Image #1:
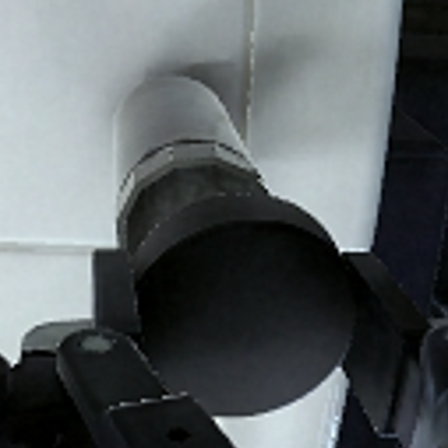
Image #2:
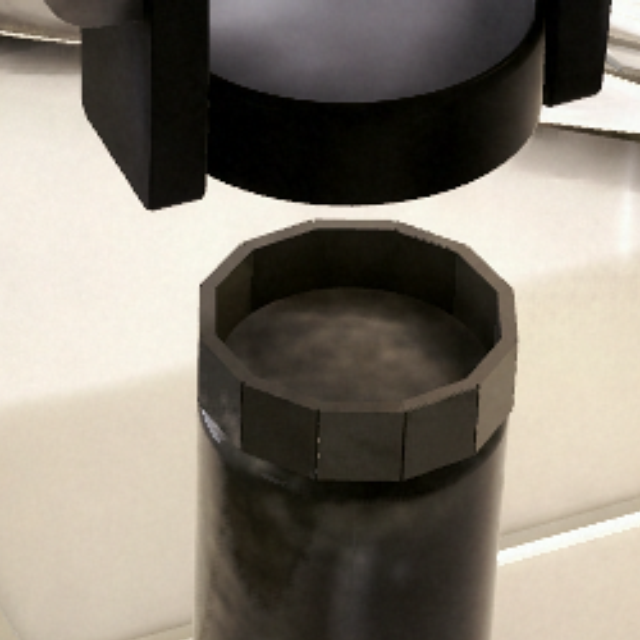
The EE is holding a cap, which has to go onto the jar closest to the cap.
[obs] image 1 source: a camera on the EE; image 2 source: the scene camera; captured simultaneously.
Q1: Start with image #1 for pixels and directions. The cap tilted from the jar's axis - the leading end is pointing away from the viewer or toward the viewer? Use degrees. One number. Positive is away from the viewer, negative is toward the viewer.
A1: -4

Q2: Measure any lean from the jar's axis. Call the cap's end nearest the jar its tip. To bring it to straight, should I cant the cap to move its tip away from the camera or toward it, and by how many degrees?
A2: Tip away from the camera, 4°

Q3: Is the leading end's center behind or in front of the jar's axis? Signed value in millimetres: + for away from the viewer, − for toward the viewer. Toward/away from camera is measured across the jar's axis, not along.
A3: -0.3

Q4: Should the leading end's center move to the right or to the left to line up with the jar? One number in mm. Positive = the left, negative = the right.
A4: 4.0

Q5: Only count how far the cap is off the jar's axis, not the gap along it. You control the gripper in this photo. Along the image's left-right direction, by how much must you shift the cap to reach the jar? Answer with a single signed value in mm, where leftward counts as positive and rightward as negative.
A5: +4.0 mm

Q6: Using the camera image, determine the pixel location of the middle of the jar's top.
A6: (198, 234)

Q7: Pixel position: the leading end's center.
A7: (234, 293)

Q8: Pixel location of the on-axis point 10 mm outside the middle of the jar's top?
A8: (203, 252)

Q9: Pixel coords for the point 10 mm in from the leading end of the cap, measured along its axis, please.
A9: (242, 321)

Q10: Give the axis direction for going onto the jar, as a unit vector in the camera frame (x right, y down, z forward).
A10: [0.02, -0.39, 0.92]

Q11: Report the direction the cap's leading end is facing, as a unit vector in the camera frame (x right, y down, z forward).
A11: [0.00, -0.46, 0.89]

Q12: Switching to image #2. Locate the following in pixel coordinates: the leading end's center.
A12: (346, 100)

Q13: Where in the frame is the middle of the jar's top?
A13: (357, 311)

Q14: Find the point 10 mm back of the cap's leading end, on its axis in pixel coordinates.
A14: (346, 26)

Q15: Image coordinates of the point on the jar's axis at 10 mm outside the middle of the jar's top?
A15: (361, 245)

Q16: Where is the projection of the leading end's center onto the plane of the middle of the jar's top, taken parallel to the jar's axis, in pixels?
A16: (334, 325)

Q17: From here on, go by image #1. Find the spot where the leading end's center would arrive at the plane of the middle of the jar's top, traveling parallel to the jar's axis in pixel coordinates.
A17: (214, 229)

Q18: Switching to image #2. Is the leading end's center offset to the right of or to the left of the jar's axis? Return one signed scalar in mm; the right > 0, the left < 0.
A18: -2.6

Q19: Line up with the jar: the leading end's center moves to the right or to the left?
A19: right

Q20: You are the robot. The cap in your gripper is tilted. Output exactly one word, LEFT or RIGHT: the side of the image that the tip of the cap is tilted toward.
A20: RIGHT

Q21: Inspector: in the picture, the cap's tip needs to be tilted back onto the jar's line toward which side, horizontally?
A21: Left

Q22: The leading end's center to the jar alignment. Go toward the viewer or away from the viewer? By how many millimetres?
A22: away, 3.1 mm

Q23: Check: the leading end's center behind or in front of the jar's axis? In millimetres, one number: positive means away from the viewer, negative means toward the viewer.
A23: -3.1
